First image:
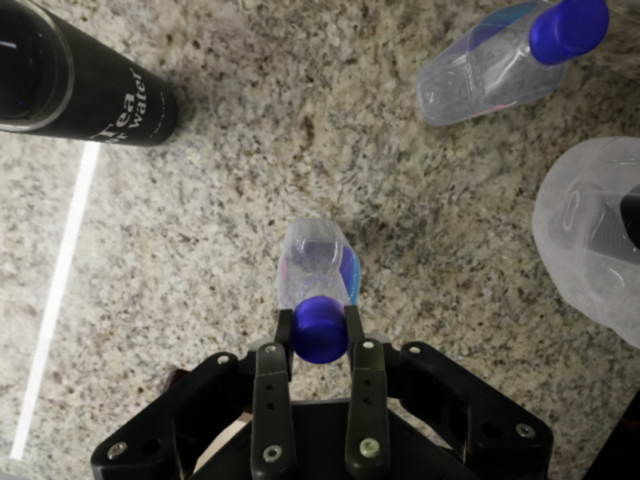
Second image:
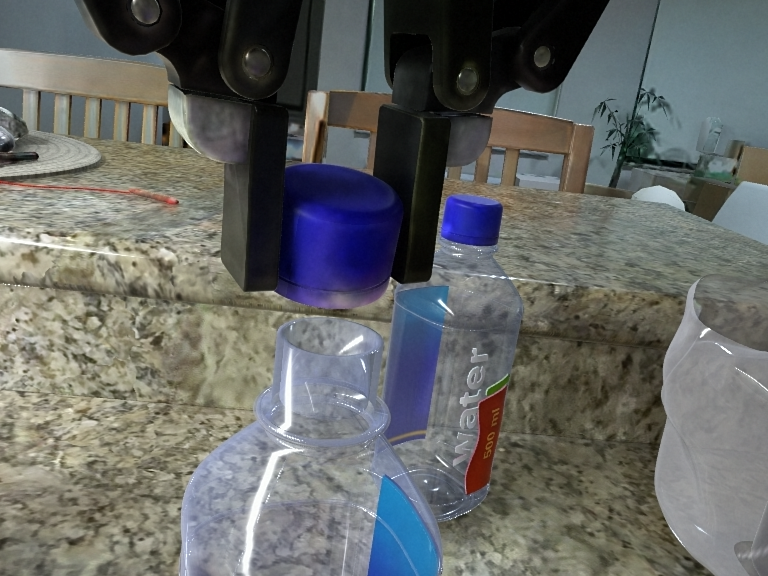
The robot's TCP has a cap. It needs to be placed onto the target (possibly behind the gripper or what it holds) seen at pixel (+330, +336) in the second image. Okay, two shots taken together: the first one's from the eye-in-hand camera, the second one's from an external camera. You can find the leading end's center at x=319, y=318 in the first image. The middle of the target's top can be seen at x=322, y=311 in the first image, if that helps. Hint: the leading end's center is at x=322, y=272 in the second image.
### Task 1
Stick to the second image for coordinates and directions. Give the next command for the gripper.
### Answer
Swing the cap's back end 4° left and 13° farther from the camera, pivoting on its leading end. Shift the cap 3.4 mm right and 1.4 mm closer to the camera. Then guide it straight on.
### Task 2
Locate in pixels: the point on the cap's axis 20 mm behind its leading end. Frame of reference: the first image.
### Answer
x=320, y=343
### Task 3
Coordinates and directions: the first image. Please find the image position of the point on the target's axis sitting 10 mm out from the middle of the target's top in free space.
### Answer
x=323, y=318
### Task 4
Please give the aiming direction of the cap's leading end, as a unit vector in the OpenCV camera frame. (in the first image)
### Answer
[-0.03, -0.44, 0.90]
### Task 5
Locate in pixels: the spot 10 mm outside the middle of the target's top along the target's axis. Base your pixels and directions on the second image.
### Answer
x=335, y=296
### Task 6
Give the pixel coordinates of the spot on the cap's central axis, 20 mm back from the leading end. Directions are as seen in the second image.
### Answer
x=336, y=192
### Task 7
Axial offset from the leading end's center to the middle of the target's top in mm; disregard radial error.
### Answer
15.1 mm
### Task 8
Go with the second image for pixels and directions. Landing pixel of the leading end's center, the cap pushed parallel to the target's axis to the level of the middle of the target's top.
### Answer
x=316, y=332
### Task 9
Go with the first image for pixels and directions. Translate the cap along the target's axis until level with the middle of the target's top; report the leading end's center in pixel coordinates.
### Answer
x=318, y=307
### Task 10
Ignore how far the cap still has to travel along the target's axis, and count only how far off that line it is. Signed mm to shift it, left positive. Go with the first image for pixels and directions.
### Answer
-2.4 mm
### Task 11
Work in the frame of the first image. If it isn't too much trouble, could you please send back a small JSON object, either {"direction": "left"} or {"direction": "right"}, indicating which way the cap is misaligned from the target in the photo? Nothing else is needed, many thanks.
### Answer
{"direction": "left"}
